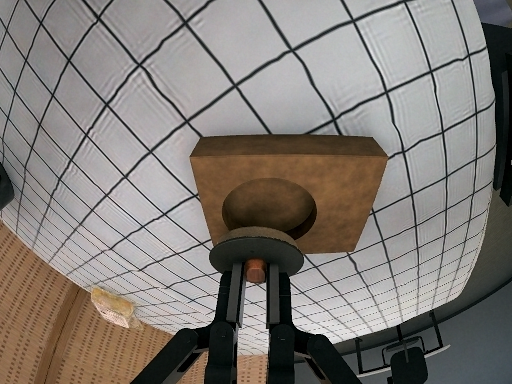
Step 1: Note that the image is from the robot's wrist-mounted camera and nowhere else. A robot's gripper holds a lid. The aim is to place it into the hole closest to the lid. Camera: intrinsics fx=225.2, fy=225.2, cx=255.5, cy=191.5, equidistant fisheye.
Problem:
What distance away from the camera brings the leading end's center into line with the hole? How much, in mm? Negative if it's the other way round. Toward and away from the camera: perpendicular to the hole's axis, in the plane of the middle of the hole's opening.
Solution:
-17.2
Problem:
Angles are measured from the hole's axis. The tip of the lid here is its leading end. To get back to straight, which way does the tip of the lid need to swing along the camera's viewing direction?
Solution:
Away from the camera
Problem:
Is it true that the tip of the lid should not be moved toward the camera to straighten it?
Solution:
Yes
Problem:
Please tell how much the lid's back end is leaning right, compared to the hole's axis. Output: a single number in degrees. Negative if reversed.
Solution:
0.4
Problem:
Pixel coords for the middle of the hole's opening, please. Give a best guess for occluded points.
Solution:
[269, 216]
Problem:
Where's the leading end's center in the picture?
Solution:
[256, 249]
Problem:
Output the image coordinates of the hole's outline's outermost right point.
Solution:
[316, 217]
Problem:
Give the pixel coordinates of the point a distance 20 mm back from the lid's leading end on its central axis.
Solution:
[255, 277]
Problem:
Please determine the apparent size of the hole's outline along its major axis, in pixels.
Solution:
95 px
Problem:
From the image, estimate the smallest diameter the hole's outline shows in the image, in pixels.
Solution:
68 px
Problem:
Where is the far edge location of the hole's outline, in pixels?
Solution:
[267, 245]
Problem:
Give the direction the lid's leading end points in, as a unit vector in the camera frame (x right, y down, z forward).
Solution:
[0.04, -0.70, 0.71]
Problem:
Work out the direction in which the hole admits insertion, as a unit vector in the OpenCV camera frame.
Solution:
[0.05, -0.63, 0.77]
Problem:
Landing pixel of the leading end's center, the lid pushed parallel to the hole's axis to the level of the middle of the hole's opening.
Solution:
[257, 233]
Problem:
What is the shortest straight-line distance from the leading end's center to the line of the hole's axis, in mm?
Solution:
18.7 mm
